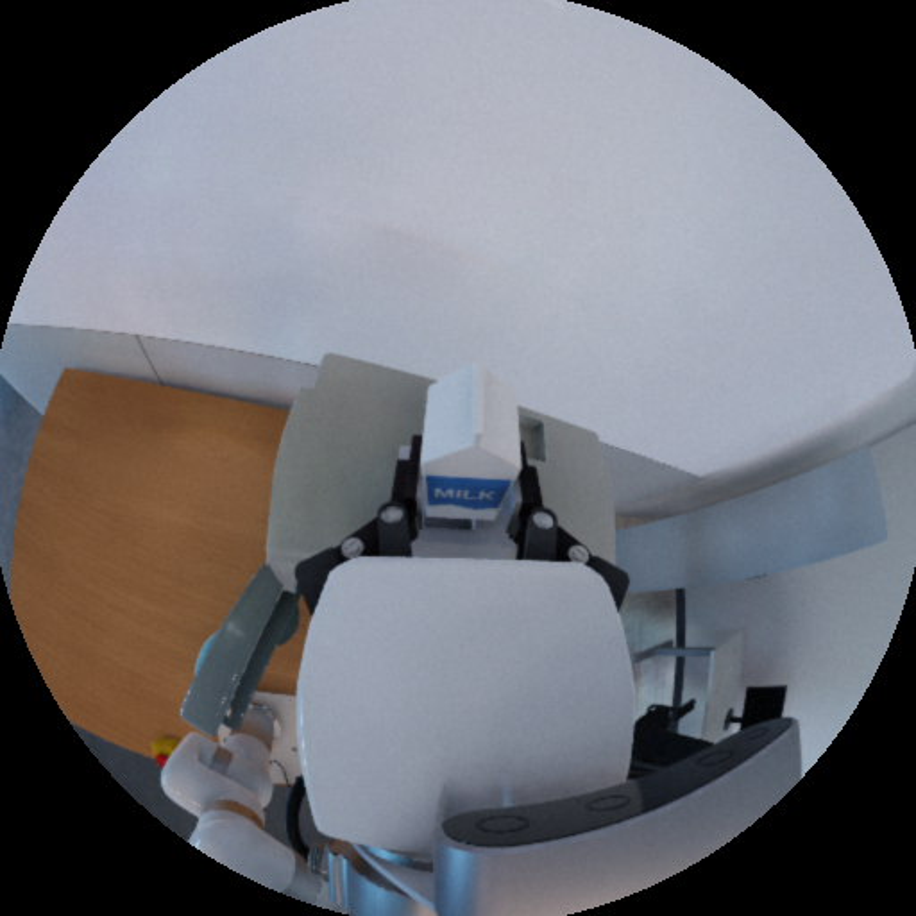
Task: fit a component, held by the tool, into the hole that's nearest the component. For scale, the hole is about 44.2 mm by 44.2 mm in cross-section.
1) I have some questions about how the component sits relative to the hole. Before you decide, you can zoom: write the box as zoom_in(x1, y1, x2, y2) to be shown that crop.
zoom_in(360, 240, 670, 550)
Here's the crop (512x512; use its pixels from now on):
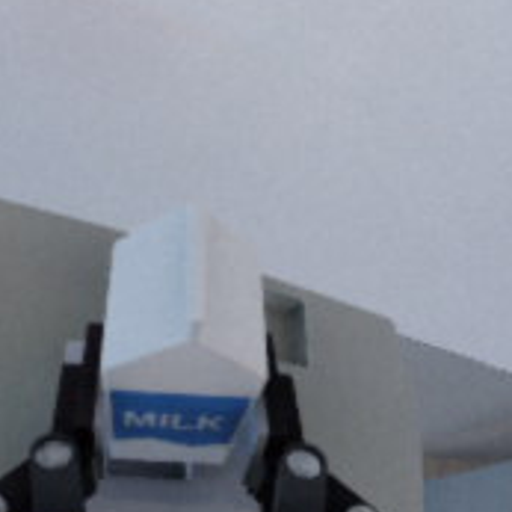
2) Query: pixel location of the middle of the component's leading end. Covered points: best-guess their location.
(168, 409)
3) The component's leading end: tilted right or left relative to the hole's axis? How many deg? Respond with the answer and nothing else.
0°
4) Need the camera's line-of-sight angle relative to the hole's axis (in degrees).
25°
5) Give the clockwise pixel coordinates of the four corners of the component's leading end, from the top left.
(118, 358), (222, 364), (223, 464), (110, 458)
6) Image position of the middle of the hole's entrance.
(137, 425)
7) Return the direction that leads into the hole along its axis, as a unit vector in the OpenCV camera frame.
[-0.05, 0.53, 0.85]
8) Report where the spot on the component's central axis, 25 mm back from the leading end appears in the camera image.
(173, 381)
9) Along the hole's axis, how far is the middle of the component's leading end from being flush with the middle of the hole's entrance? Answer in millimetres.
Can't tell exactly at this size: probably 6 to 29 mm. A closer look would settle it.
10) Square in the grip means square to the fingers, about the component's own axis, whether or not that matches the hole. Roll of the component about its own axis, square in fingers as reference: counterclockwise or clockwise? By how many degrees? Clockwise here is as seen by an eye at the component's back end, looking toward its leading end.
clockwise, 1°
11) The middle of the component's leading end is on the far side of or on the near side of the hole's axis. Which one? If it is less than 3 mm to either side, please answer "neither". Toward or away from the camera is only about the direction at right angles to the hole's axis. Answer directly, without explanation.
neither
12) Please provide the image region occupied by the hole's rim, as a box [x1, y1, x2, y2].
[77, 375, 193, 480]
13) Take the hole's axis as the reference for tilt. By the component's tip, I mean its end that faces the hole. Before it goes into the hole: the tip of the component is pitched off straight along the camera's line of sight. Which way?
Away from the lens
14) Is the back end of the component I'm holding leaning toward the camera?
Yes.
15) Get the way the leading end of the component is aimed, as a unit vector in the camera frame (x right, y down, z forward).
[-0.05, 0.46, 0.88]
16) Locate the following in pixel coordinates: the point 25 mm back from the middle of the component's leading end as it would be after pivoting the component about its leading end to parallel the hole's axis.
(173, 377)
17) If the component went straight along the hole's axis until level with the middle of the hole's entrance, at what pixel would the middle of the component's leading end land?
(166, 424)
